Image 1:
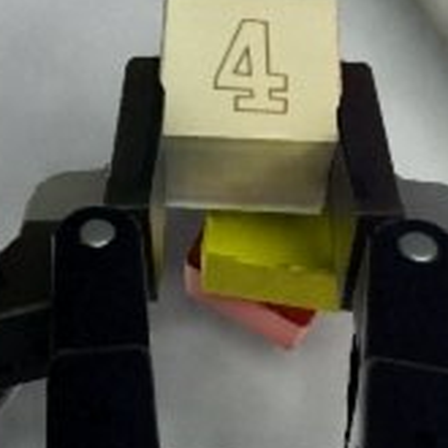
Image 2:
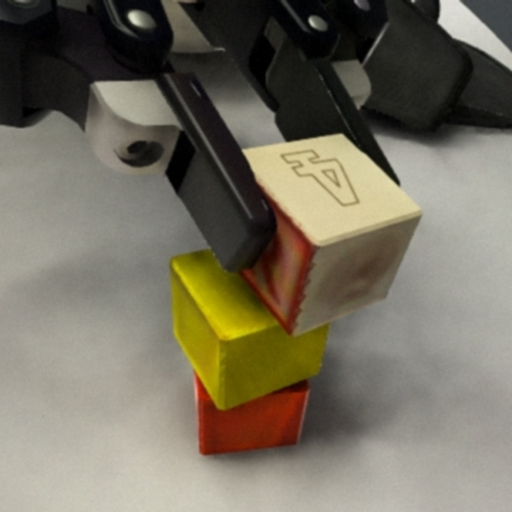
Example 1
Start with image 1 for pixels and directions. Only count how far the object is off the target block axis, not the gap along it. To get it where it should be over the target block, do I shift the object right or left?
right

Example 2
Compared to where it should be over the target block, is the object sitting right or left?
left

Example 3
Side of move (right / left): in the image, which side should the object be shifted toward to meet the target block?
Right

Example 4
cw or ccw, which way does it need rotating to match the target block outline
cw

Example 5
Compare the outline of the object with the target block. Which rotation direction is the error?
Counterclockwise

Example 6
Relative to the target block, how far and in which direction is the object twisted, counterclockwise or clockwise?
It's twisted 6° counterclockwise.

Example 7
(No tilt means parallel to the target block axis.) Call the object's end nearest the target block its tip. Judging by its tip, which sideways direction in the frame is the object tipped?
Right

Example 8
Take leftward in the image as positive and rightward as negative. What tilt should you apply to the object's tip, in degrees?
2°

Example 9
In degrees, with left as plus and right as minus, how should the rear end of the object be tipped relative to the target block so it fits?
-2°

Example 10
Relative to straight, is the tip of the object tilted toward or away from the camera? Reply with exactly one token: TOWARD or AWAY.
TOWARD

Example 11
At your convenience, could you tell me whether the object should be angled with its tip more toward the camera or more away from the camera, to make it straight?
Away

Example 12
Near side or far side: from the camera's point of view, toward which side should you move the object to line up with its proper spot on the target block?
Near side

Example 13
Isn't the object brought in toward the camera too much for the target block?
No

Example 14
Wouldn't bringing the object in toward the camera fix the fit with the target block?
Yes
